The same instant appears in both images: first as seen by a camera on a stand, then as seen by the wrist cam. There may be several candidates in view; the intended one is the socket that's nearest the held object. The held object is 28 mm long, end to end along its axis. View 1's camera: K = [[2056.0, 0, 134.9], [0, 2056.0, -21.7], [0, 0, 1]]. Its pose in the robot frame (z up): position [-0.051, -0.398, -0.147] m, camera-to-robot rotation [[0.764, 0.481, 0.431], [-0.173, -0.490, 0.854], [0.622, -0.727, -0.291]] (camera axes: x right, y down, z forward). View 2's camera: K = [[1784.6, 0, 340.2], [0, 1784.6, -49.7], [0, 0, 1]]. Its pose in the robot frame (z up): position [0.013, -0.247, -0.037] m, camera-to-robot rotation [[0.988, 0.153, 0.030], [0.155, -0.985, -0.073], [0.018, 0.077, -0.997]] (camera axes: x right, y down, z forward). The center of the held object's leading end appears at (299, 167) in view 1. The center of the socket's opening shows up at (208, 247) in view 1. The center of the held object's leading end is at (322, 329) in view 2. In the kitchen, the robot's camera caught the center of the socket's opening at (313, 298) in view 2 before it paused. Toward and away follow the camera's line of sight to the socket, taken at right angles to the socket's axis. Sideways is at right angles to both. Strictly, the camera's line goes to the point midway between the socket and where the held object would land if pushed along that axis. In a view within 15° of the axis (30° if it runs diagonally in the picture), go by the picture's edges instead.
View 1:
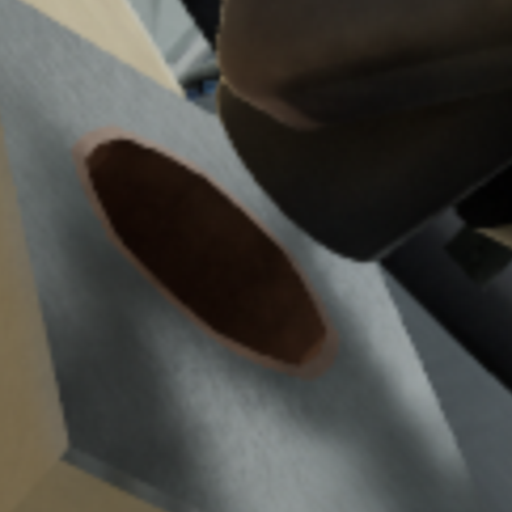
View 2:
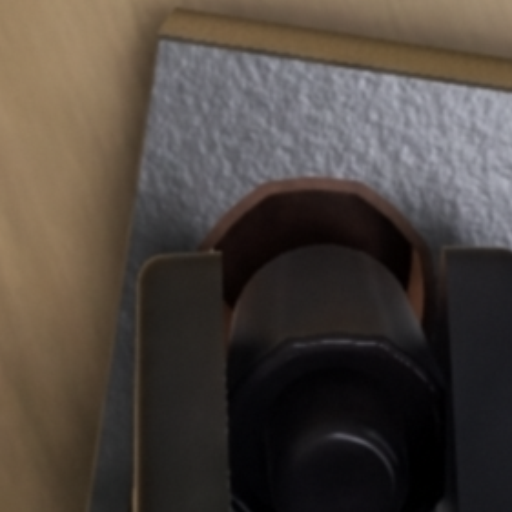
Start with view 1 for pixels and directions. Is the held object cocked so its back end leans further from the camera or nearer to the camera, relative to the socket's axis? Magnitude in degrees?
3.4° nearer
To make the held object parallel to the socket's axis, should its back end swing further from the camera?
yes
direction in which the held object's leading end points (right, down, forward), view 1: [-0.68, 0.64, 0.36]
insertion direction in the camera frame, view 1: [-0.62, 0.73, 0.29]
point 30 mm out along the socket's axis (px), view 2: (314, 407)
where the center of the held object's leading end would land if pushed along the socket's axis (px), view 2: (321, 302)
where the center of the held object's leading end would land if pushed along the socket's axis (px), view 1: (218, 256)
